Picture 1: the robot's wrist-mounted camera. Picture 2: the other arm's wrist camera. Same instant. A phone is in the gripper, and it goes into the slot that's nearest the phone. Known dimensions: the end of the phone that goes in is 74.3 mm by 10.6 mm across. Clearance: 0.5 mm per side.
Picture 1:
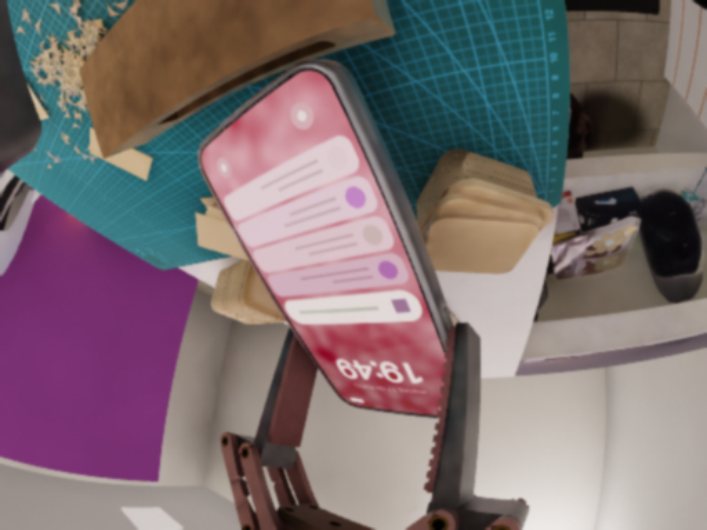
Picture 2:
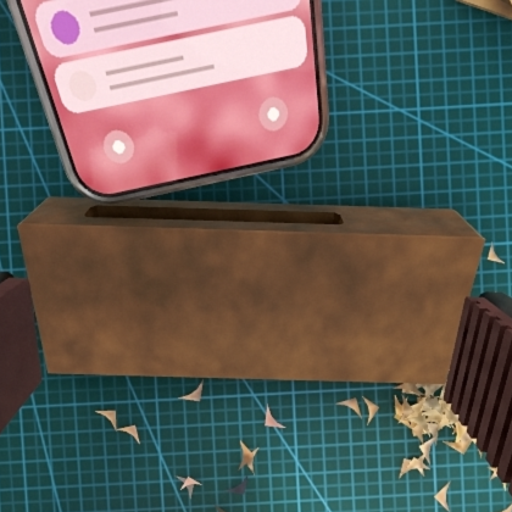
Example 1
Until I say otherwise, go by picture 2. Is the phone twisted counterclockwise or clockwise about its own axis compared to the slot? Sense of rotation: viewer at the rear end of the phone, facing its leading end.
Counterclockwise
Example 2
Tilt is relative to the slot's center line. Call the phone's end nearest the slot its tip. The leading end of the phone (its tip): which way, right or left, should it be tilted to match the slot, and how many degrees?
Left, 11°
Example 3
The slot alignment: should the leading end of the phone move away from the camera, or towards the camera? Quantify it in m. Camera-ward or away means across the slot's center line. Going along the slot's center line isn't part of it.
Towards, 0.0026 m
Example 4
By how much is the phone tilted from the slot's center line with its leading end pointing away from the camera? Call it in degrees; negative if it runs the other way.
0
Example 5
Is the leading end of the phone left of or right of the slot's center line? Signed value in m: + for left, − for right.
0.0028
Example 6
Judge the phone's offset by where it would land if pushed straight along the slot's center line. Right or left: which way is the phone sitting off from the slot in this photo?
left
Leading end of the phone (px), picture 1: [248, 104]
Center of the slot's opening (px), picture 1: [230, 85]
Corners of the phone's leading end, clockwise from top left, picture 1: [195, 145], [304, 54], [325, 55], [214, 138]
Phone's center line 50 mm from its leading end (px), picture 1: [311, 231]
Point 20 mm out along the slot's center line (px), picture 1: [247, 138]
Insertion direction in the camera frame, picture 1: [-0.24, -0.86, -0.46]
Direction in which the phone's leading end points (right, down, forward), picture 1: [-0.41, -0.84, -0.36]
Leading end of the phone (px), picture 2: [205, 182]
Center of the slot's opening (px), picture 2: [214, 214]
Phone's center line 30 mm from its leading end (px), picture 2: [181, 64]
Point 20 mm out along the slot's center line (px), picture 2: [214, 141]
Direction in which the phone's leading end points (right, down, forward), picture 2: [0.16, 0.80, 0.57]
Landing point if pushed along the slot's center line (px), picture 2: [205, 211]
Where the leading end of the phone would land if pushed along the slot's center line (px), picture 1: [241, 81]
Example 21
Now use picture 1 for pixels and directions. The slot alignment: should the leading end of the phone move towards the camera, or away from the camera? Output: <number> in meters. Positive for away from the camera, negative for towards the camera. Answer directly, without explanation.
-0.0002
